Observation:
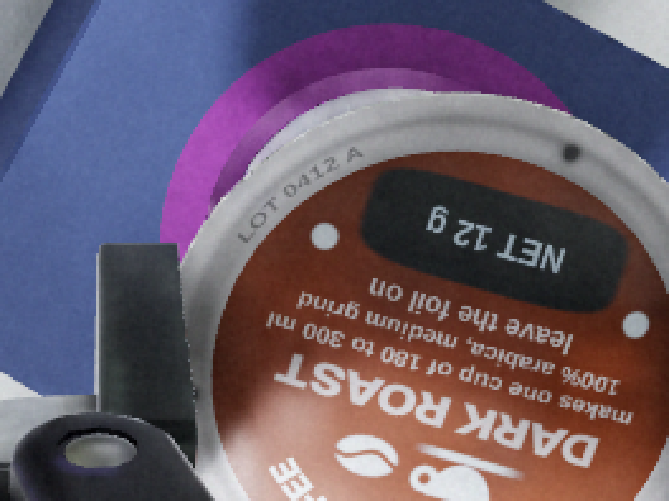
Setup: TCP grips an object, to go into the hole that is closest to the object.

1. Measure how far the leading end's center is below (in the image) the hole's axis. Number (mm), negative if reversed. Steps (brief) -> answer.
Leading end at [388, 250], hole at [384, 250]
Gap along the axis ≈ 8.0 mm
Pushed straight in, it lands at [388, 250]
Its miss has a component of 0.5 px down in the image
Scale that way ≈ 8.64 px/mm
Offset = 0.5 / 8.64 = 0.1 mm
So: +0.1
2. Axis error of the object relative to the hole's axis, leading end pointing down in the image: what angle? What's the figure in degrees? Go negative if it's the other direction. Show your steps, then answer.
Leading end at [388, 250]
30 mm back along its center line: [423, 329]
If it were straight, that would be at [389, 250]
The difference has a component of 79.8 px down in the image
At about 10.49 px/mm, that's 79.8 / 10.49 = 7.6 mm
Its tail end leans asin(7.6 / 30) = 15° that way, so its leading end points up in the image
So: -15
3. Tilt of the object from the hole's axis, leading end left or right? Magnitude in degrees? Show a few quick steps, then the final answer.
Leading end at [388, 250]
30 mm back along its center line: [423, 329]
If it were straight, that would be at [389, 250]
The difference has a component of 33.8 px right
At about 10.63 px/mm, that's 33.8 / 10.63 = 3.2 mm
Its tail end leans asin(3.2 / 30) = 6° that way, so its leading end points left
So: Left, 6°
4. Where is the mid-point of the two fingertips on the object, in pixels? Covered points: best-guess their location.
[419, 339]
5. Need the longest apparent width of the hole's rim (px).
369 px
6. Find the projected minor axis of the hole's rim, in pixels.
362 px
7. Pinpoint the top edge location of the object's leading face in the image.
[393, 85]
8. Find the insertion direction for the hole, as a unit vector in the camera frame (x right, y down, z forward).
[0.14, 0.01, 0.99]
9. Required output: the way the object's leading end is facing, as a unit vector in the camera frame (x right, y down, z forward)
[0.03, -0.25, 0.97]
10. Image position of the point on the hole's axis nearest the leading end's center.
[384, 250]
